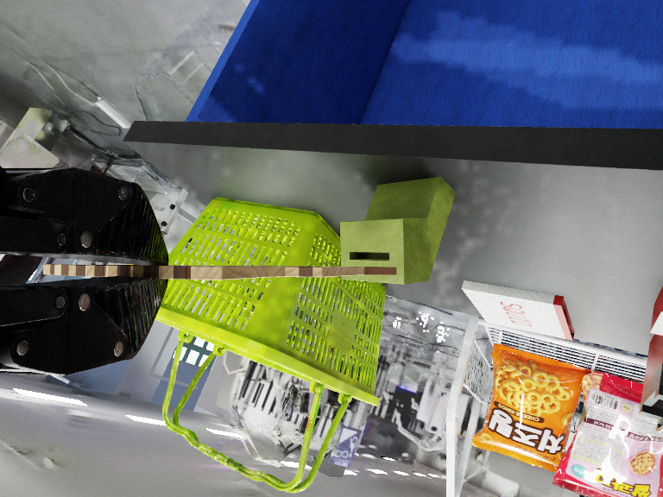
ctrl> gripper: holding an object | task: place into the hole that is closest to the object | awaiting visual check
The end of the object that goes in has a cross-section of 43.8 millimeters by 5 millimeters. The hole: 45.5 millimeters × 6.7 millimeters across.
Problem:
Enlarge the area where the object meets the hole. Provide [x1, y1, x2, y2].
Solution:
[70, 20, 450, 400]
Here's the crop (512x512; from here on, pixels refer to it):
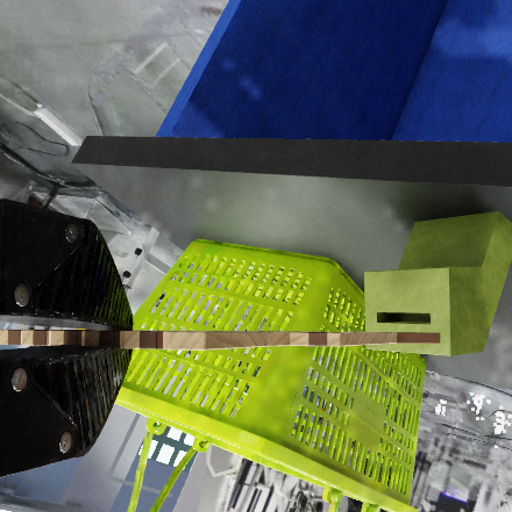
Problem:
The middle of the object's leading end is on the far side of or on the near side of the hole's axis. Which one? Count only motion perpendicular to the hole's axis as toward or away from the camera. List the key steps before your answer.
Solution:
Leading end at (372, 336), hole at (402, 318)
Gap along the axis ≈ 28.5 mm
Pushed straight in, it lands at (406, 332)
Its miss has a component of 2.3 px to the near side
Scale that way ≈ 1.18 px/mm
Offset = 2.3 / 1.18 = 1.9 mm
Answer: near side
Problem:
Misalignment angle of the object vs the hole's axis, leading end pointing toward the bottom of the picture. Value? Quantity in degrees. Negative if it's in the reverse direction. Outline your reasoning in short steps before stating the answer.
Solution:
Leading end at (372, 336)
50 mm back along its center line: (321, 336)
If it were straight, that would be at (302, 342)
The difference has a component of 5.1 px toward the top of the picture
At about 1.92 px/mm, that's 5.1 / 1.92 = 2.7 mm
Its tail end leans asin(2.7 / 50) = 3° that way, so its leading end points toward the bottom of the picture
Answer: 3
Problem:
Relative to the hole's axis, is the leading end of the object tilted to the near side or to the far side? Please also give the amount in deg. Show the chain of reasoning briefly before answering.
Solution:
If it were straight, the object would be seen about 47° from end-on
It's seen about 31° from end-on
Its tail end leans 47 - 31 = 16° to the near side, so its leading end points to the far side
Answer: 16 degrees to the far side
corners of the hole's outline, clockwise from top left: (376, 312), (430, 313), (430, 324), (376, 322)
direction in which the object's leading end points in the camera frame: [0.55, 0.04, 0.84]
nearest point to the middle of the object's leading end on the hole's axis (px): (368, 320)
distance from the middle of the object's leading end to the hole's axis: 9.4 mm
